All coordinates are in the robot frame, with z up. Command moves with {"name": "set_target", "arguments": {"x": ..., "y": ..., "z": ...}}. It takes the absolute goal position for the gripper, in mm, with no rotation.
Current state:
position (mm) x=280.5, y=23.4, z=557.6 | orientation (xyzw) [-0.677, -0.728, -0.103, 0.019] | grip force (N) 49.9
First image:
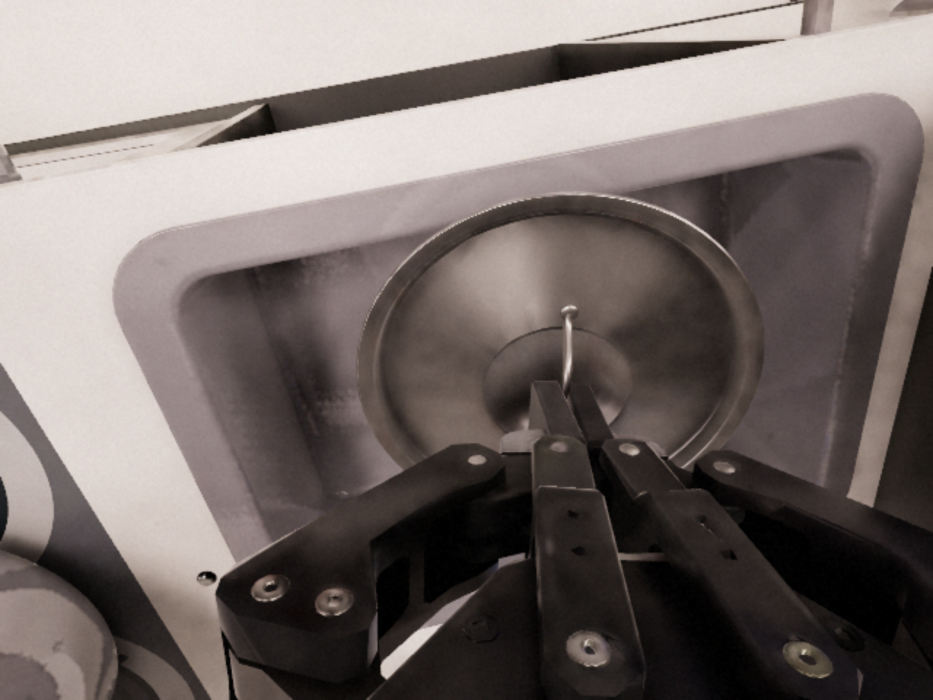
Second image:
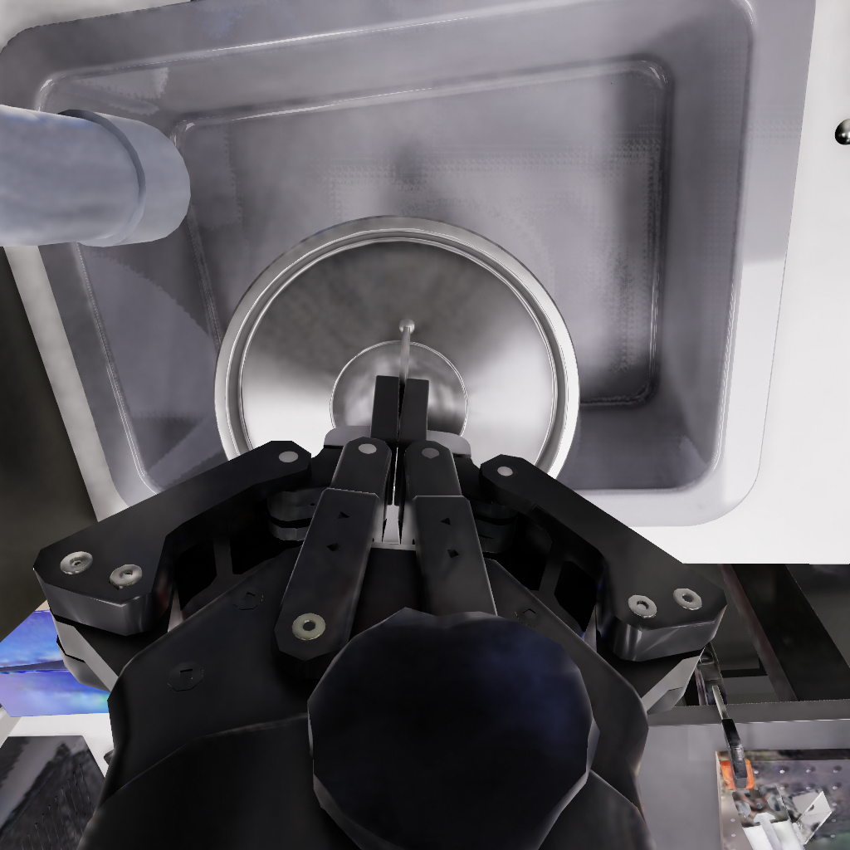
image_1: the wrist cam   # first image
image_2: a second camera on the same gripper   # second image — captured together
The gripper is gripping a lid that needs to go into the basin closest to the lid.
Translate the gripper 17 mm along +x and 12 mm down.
{"name": "set_target", "arguments": {"x": 297.5, "y": 23.4, "z": 545.6}}
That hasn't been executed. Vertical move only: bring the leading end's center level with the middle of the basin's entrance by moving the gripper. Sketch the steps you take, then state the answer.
Now at x=280.5, y=23.4, z=557.6
Move by x=0.0, y=0.0, z=-17.9
x: 280.5 + 0.0 = 280.5
y: 23.4 + 0.0 = 23.4
z: 557.6 - 17.9 = 539.7
Answer: {"name": "set_target", "arguments": {"x": 280.5, "y": 23.4, "z": 539.7}}
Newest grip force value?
49.9 N
